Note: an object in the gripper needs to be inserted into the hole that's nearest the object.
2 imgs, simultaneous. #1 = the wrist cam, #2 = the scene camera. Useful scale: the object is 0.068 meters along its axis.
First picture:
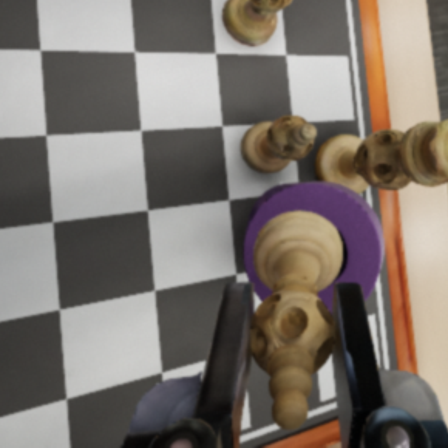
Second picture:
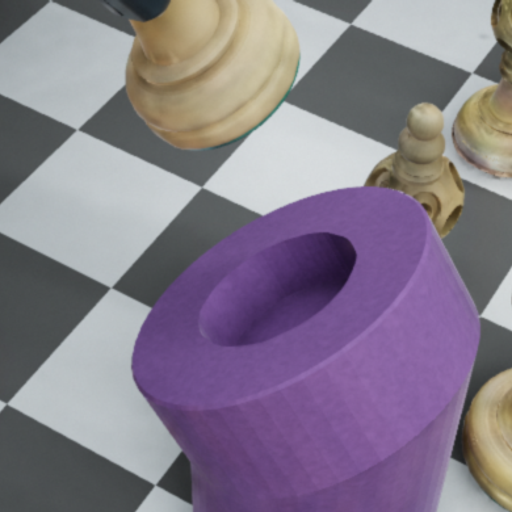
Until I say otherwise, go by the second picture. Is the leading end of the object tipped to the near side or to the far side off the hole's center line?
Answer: far side
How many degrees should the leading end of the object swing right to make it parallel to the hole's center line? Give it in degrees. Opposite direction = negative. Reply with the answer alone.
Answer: -10
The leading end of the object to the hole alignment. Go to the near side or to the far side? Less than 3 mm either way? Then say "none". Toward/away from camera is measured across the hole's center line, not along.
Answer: none
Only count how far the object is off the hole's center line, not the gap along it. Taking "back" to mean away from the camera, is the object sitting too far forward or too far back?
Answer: too far back
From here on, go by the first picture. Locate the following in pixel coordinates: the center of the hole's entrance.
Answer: [310, 254]
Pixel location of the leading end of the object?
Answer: [298, 246]
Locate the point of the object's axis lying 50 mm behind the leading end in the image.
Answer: [290, 355]
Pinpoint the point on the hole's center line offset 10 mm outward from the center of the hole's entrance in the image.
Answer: [304, 259]
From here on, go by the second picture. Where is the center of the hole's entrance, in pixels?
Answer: [275, 287]
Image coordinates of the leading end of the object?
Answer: [226, 81]
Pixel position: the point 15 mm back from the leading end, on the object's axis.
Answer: [176, 25]
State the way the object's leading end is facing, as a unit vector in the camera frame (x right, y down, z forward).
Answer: [0.47, 0.48, 0.74]
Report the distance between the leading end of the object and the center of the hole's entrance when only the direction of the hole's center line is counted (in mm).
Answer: 36.9 mm
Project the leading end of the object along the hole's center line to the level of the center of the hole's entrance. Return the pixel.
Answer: [325, 252]
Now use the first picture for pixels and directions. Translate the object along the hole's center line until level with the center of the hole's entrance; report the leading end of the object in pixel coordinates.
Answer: [320, 230]
